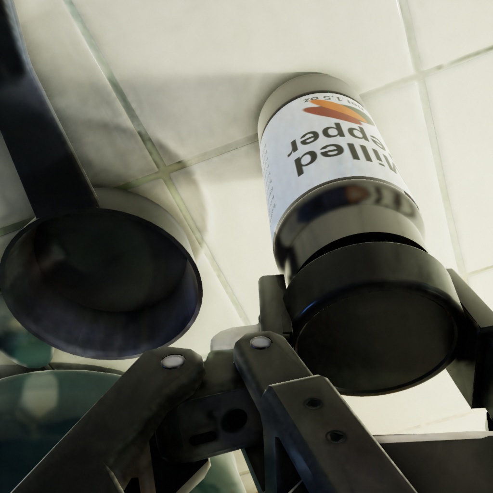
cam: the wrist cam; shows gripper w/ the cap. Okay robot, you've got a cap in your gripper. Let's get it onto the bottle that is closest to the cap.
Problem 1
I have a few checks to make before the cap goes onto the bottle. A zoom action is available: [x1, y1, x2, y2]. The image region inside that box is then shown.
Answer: [203, 190, 493, 480]
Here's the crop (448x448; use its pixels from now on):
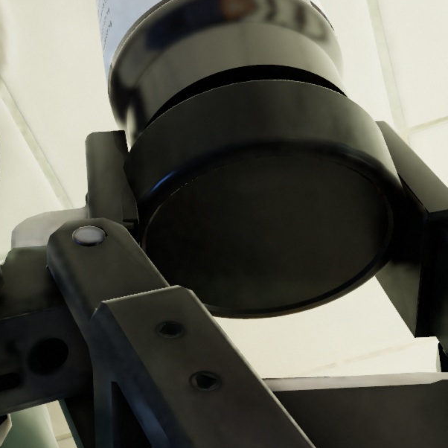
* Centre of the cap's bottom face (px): (251, 176)
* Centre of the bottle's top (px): (248, 158)
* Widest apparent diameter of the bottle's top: 233 px
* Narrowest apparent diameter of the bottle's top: 169 px
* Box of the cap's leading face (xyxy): [120, 78, 385, 257]
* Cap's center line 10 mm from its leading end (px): (261, 222)
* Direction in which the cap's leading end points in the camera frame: [-0.01, -0.67, 0.75]
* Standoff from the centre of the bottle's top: 4 mm
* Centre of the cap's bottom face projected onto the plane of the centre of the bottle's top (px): (246, 160)
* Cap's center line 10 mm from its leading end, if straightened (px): (264, 218)
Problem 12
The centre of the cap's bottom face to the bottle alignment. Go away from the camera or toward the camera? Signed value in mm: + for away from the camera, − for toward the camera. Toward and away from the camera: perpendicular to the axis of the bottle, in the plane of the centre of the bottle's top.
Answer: 0
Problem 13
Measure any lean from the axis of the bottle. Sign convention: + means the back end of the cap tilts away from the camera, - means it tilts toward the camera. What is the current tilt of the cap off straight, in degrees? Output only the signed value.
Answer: +4
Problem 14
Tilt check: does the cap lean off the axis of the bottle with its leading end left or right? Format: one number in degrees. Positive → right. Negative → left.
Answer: 4
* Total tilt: 6°
